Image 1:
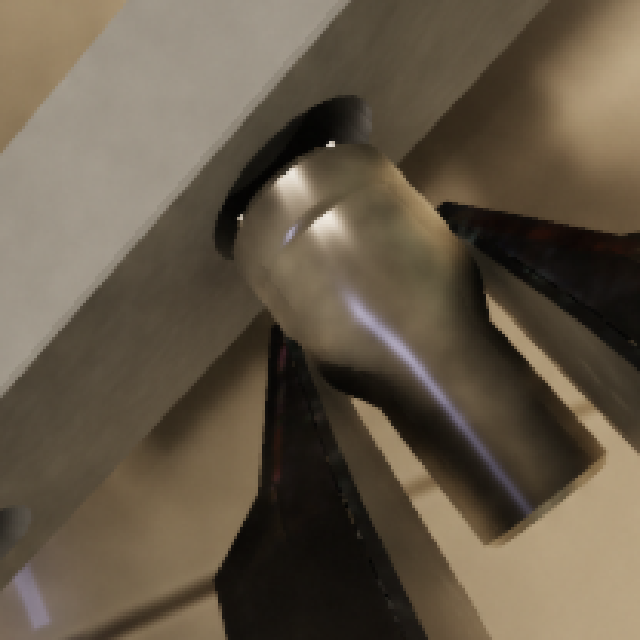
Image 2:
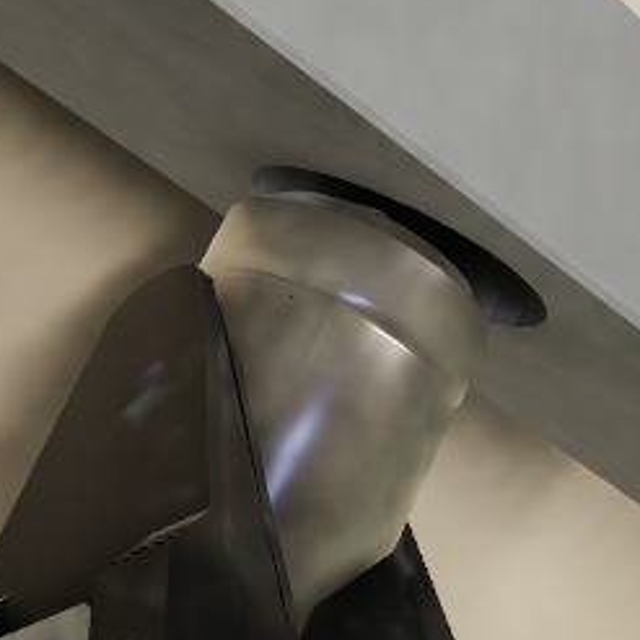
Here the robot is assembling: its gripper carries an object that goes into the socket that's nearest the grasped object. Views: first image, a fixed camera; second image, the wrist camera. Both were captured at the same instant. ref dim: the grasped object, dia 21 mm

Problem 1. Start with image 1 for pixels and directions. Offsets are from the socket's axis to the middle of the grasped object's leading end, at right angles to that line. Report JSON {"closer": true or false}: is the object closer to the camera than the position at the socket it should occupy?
{"closer": false}
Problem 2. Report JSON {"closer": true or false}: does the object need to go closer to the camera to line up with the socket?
{"closer": true}
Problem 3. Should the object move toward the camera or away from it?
toward
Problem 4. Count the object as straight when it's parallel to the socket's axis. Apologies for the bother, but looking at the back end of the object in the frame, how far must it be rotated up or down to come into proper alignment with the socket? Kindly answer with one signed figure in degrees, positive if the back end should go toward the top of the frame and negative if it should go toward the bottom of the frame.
+6°
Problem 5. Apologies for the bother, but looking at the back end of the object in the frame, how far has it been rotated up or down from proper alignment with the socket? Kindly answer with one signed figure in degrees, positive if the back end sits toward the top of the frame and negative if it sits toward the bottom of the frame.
-6°
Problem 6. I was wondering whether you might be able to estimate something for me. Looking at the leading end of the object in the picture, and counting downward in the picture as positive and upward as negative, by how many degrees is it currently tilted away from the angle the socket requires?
-6°
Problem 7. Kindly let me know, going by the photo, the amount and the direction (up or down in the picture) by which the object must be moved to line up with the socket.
Up, 1.2 mm
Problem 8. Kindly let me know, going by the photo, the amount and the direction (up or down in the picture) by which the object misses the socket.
Down, 1.2 mm
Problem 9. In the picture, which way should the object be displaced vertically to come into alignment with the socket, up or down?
Up
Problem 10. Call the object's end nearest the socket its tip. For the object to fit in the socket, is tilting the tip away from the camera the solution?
No
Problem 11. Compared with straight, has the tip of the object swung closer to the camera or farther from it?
farther
